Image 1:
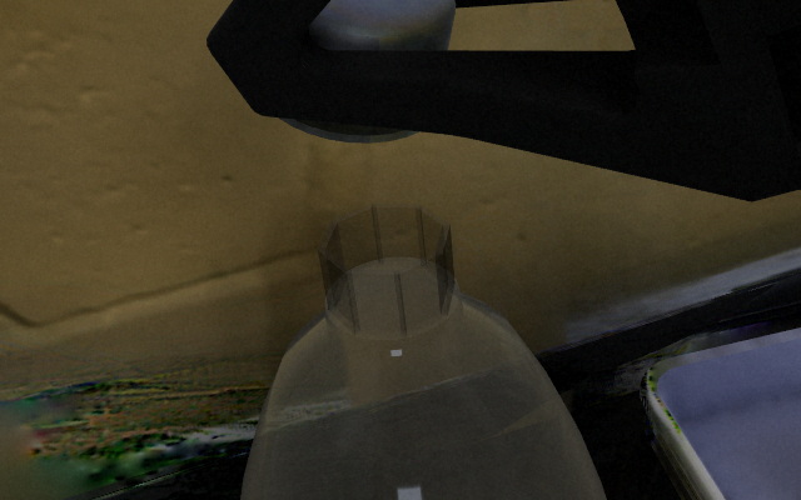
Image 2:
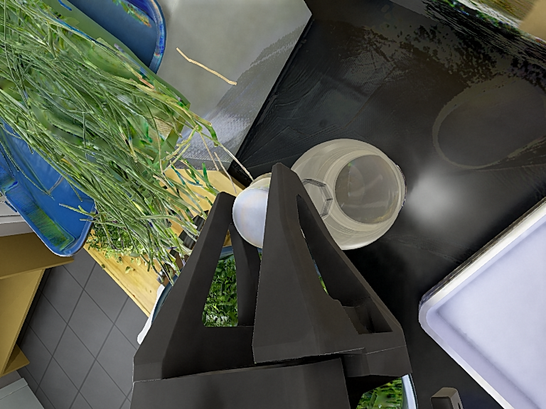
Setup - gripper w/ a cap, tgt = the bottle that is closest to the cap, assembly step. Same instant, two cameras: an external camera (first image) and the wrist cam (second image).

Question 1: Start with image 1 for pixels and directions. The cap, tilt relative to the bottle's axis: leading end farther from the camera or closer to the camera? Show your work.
If it were straight, the cap would be seen about 66° from end-on
It's seen about 55° from end-on
Its back end leans 66 - 55 = 11° closer to the camera, so its leading end points farther from the camera
=> farther
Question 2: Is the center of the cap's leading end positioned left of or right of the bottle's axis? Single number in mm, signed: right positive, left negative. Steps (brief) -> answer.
Leading end at [351, 81], bottle at [384, 237]
Gap along the axis ≈ 33.6 mm
Pushed straight on, it lands at [374, 246]
Its miss has a component of 11.3 px left
Scale that way ≈ 5.29 px/mm
Offset = 11.3 / 5.29 = 2.1 mm
=> -2.1
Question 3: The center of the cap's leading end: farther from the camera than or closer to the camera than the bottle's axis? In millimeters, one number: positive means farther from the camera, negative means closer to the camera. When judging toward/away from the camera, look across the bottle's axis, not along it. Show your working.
Image 1: leading end at [351, 81], bottle at [384, 237]
Image 2: leading end at [276, 205], bottle at [305, 201]
Let g be the gap along the axis, d the offset away from image 1's camera, and s the offset to the right in image 1
s ≈ -2.1 mm
In image 1 it looks 26.5 mm out along the axis: 0.83 g + 0.55 d = 26.5
In image 2 it looks 13.9 mm out along the axis: 0.32 g - 0.81 d - 0.49 s = 13.9
Solving: g = 33.6 mm, d = -2.6 mm
=> -2.6
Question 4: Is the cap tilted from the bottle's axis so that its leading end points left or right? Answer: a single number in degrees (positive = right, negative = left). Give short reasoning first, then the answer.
Leading end at [351, 81]
10 mm back along its center line: [357, 30]
If it were straight, that would be at [344, 24]
The difference has a component of 12.6 px right
At about 6.22 px/mm, that's 12.6 / 6.22 = 2.0 mm
Its back end leans asin(2.0 / 10) = 12° that way, so its leading end points left
=> -12
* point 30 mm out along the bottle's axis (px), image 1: [366, 93]
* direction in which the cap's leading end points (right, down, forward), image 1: [-0.13, 0.70, 0.70]
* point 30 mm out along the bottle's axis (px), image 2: [286, 204]
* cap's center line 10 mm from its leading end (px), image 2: [268, 213]
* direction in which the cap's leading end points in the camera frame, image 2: [0.40, -0.34, 0.85]
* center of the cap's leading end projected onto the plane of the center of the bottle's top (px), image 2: [299, 201]
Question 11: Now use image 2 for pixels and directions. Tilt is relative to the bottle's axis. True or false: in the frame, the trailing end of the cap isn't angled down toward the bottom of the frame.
False
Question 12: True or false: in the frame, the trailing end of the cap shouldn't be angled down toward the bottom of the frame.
True
